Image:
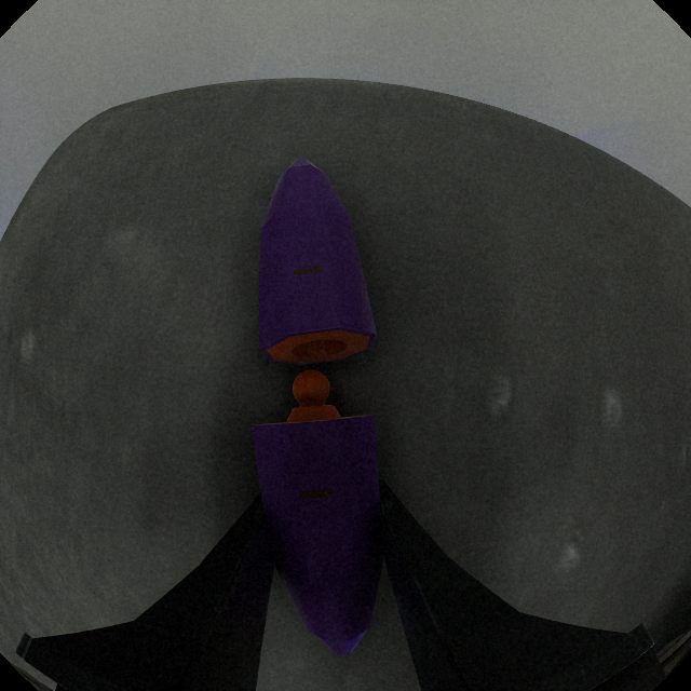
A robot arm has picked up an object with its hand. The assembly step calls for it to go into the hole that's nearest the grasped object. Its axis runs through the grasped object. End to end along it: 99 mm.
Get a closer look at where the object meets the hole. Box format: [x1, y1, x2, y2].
[190, 290, 370, 470]
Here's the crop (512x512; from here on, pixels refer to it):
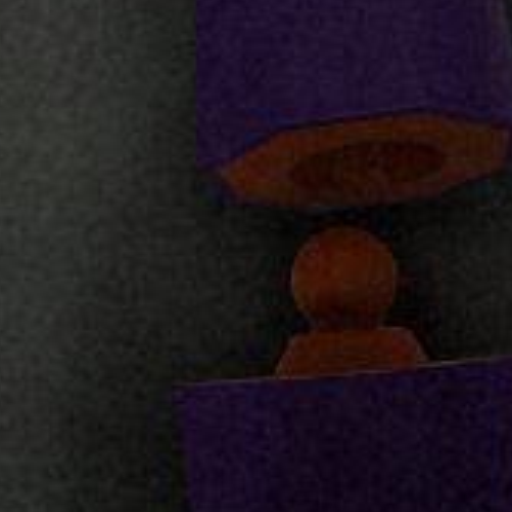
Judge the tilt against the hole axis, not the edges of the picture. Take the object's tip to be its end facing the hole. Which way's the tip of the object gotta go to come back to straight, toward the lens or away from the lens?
Away
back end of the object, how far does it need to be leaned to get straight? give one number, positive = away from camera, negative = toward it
-4°
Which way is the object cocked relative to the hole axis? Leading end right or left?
Right
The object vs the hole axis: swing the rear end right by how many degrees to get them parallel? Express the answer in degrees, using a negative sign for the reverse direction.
+2
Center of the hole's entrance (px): (367, 167)
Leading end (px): (339, 227)
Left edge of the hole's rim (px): (289, 175)
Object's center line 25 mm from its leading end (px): (362, 467)
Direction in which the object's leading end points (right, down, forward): [-0.10, -0.97, 0.21]
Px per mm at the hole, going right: 9.3
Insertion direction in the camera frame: [-0.13, -0.95, 0.28]
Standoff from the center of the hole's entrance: 6.2 mm
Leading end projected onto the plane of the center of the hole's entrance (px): (333, 170)
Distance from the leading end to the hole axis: 3.6 mm
